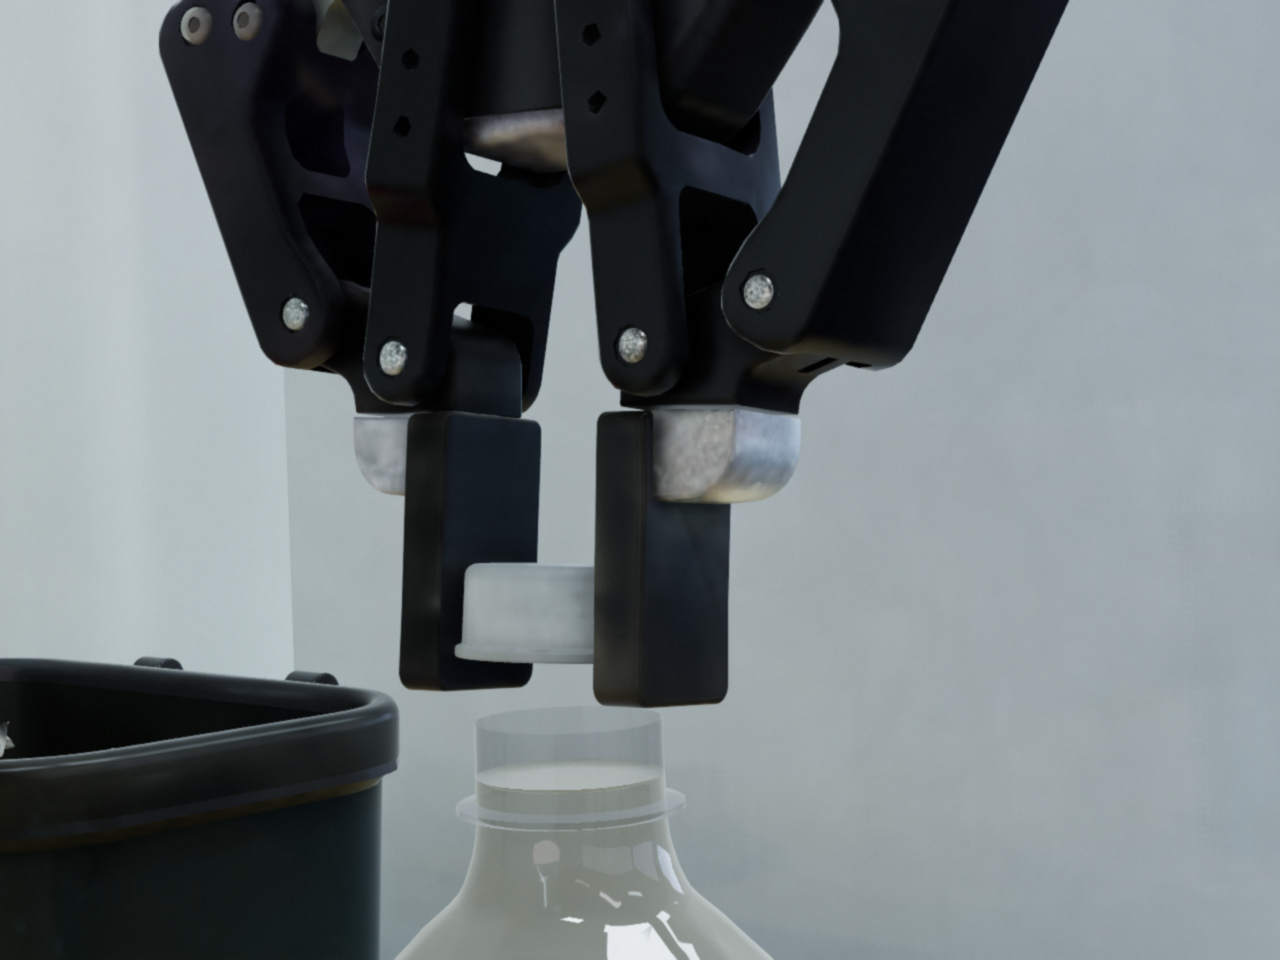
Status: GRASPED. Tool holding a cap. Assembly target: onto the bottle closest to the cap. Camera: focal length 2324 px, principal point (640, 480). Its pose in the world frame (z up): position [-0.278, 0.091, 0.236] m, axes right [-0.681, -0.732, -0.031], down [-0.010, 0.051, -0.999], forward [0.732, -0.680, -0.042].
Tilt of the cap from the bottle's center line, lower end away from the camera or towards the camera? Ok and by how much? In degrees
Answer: towards, 3.5°

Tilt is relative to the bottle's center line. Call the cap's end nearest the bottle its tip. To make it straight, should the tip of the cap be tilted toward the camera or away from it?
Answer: The tip should be tilted 3.5° away from the camera.

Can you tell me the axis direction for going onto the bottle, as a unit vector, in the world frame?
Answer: [0.00, 0.00, -1.00]

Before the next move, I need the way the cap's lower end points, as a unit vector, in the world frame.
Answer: [-0.01, 0.08, -1.00]

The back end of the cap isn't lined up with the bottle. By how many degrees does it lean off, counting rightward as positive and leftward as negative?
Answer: +2.7°

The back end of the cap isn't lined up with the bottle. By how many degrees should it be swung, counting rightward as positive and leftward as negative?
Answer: -2.7°
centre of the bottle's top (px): (570, 773)
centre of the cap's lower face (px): (564, 657)
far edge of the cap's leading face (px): (564, 651)
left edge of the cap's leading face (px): (454, 656)
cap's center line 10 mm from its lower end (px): (566, 582)
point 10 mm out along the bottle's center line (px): (568, 699)
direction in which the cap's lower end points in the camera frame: [-0.01, 1.00, -0.02]

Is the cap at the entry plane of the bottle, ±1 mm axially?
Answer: no
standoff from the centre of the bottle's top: 16 mm
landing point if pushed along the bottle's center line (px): (568, 773)
